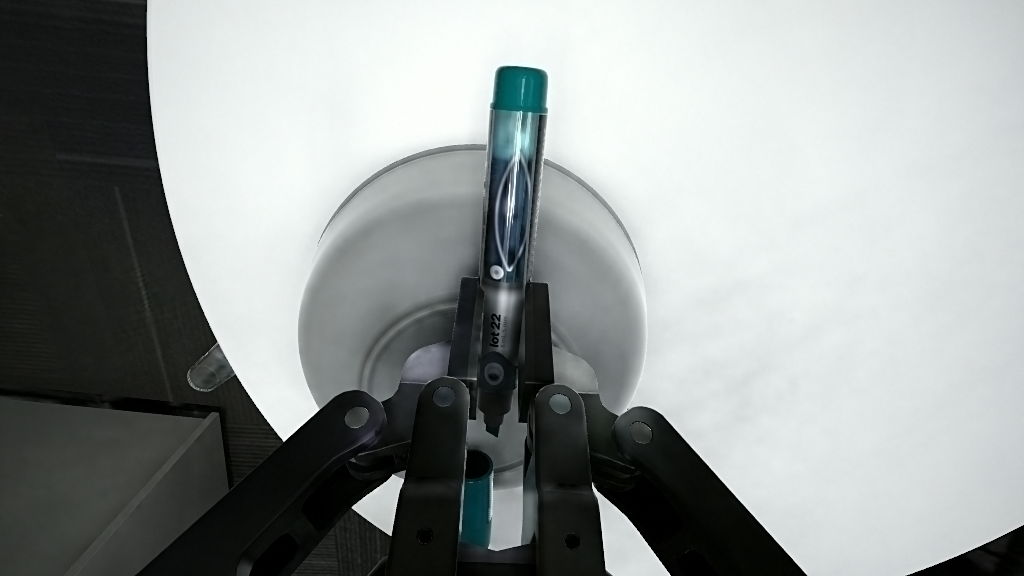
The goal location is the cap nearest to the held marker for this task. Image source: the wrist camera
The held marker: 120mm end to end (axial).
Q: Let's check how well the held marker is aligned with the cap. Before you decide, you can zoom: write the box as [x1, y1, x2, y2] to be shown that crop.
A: [430, 330, 590, 490]
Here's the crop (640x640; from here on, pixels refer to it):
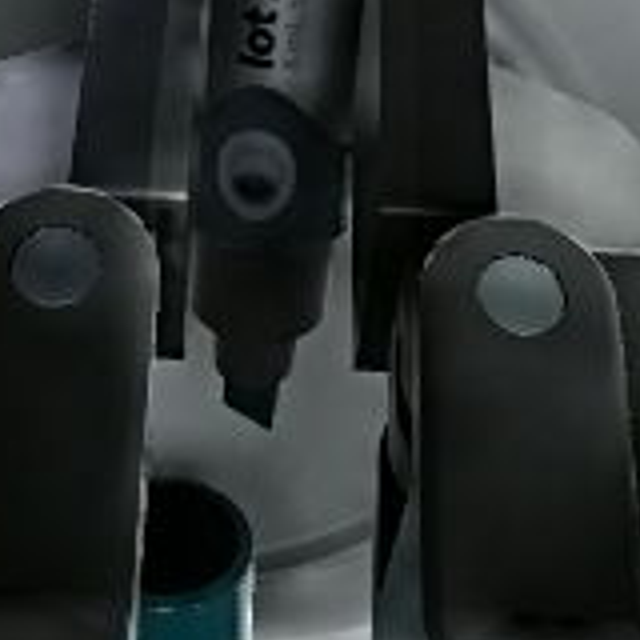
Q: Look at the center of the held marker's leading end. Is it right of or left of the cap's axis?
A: right
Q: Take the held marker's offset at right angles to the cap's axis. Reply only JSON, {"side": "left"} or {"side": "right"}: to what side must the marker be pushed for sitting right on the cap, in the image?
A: {"side": "left"}
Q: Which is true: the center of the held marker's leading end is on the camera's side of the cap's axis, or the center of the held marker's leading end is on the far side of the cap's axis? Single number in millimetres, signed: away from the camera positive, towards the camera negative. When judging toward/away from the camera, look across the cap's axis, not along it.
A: -0.2
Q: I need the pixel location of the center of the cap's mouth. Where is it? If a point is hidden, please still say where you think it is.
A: (167, 538)
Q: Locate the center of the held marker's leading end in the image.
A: (257, 414)
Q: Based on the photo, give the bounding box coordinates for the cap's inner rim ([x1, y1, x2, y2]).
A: [95, 485, 239, 595]
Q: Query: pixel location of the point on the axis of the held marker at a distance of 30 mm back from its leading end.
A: (281, 139)
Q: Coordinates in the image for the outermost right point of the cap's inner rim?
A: (239, 542)
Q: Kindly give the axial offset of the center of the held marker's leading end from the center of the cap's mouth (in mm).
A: 15.7 mm
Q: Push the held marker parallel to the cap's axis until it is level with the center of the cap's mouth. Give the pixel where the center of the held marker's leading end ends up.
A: (246, 545)
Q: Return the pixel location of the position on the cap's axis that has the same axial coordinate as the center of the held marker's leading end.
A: (176, 407)
